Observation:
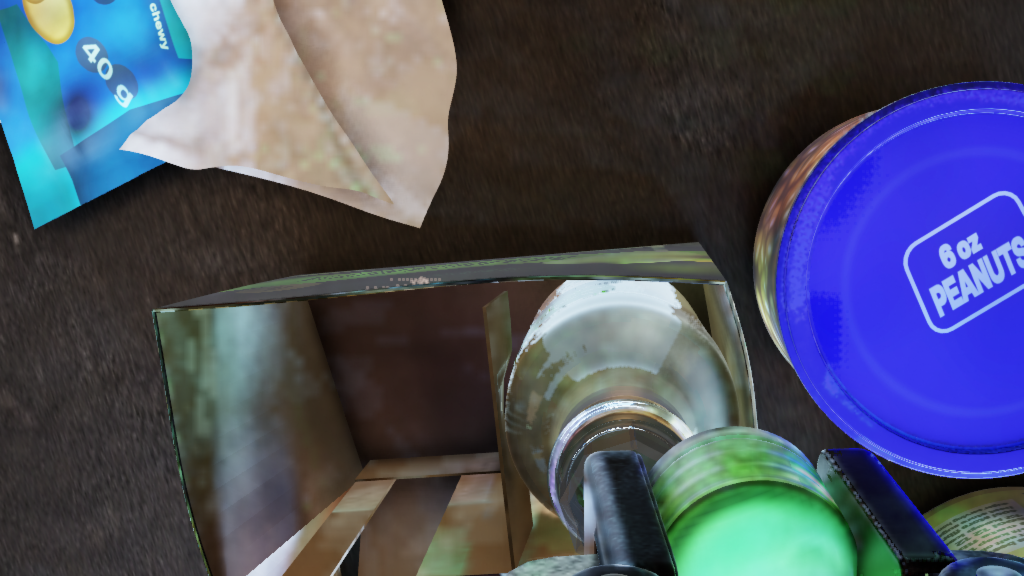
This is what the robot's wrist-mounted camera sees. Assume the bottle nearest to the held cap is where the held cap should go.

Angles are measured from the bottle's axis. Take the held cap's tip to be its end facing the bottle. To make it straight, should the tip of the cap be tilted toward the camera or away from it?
The tip should be tilted 10° away from the camera.
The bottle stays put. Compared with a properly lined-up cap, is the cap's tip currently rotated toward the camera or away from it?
The tip is rotated 10° toward the camera.
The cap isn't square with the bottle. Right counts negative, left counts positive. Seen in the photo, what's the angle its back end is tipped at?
-2°
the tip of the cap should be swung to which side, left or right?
right
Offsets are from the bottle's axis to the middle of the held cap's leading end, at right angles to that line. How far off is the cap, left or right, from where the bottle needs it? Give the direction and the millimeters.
13.6 mm right
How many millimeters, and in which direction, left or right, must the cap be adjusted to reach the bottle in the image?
13.6 mm, left
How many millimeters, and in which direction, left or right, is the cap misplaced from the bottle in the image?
13.6 mm, right
